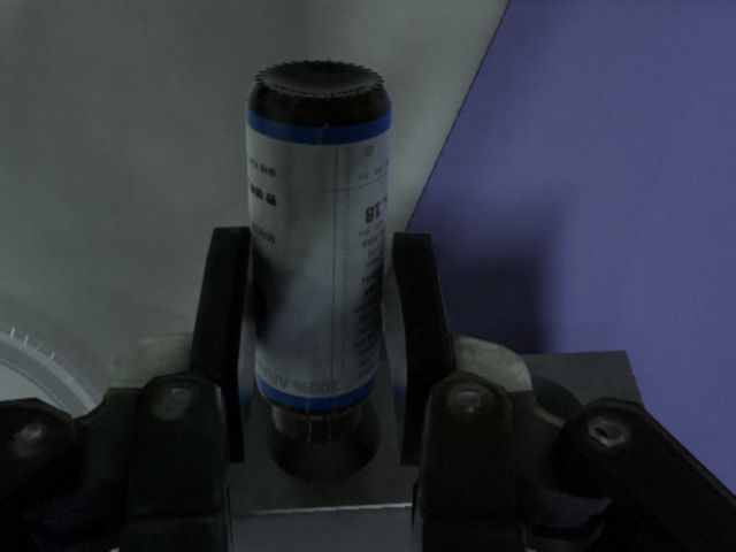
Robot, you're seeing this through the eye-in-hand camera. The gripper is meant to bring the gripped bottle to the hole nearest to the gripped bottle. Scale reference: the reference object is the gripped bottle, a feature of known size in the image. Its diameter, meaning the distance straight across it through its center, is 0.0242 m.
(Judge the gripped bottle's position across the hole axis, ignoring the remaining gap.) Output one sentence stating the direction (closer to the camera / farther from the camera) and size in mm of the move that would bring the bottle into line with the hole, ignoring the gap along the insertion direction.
Move it 2.4 mm farther from the camera.
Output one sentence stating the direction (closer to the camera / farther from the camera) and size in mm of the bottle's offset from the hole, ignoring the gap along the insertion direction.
The bottle is 2.4 mm closer to the camera.
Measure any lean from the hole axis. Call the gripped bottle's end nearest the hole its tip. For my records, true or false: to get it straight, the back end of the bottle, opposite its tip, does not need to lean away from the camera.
True
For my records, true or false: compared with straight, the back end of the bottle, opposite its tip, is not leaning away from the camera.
False
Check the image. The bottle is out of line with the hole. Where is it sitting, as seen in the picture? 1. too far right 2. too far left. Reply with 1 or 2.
2
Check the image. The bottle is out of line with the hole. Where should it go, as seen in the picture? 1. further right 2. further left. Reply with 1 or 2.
1
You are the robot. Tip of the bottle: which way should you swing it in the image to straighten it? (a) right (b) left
a
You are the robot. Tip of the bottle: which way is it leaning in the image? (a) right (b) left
b
